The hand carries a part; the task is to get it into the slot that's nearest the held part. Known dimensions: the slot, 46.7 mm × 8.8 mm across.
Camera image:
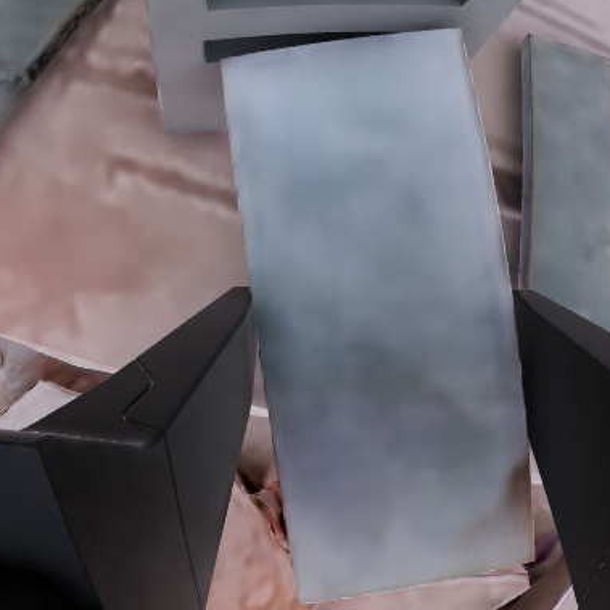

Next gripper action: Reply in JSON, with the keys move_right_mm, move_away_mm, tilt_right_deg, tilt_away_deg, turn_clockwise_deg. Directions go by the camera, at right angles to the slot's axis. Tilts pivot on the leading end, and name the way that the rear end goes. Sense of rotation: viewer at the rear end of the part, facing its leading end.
{"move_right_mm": -2.8, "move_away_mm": -0.1, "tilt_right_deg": 1, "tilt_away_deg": -1, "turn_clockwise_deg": 15}
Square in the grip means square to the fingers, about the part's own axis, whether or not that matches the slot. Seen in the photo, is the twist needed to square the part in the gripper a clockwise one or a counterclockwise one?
It's a clockwise twist.
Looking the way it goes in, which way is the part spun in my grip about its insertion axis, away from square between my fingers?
Counterclockwise
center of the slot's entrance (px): [325, 44]
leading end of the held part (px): [340, 45]
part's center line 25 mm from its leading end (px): [363, 168]
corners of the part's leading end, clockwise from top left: [219, 57], [460, 22], [454, 40], [228, 73]
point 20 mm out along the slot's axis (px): [343, 139]
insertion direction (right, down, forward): [-0.14, -0.99, 0.09]
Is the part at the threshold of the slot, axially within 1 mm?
yes
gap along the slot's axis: 1 mm
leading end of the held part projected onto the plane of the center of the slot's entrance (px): [340, 41]
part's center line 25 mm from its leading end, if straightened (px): [364, 167]
